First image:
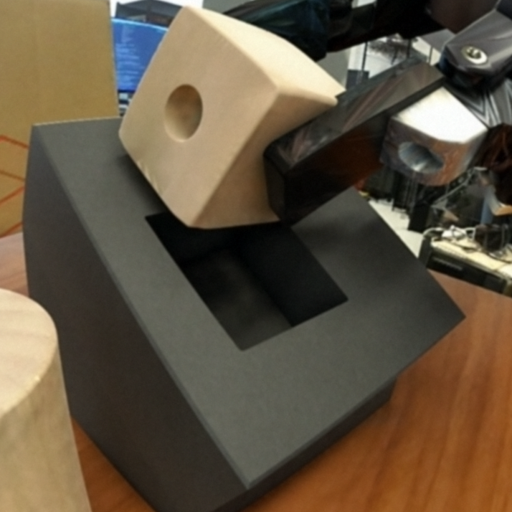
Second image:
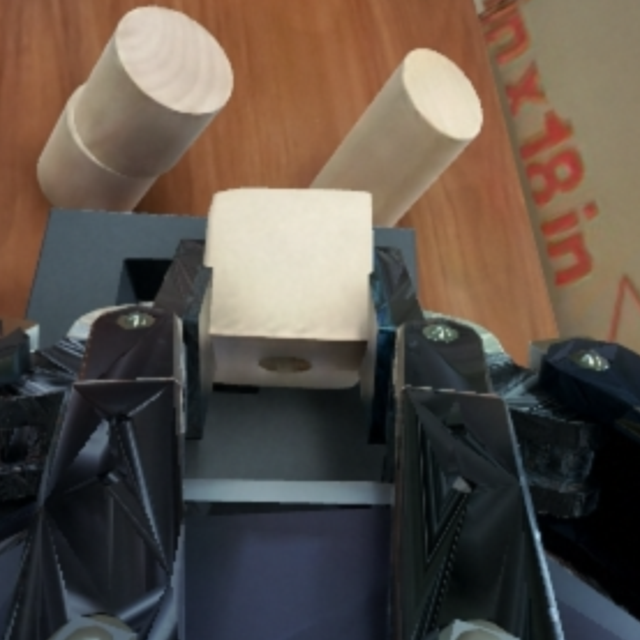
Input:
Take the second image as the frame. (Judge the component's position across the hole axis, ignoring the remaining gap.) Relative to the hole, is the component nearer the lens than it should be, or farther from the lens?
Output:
Nearer

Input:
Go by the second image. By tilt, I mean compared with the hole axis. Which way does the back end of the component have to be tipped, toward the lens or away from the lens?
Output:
Away from the lens

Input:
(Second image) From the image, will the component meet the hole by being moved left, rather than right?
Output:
Yes

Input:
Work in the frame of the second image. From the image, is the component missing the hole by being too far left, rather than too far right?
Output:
No
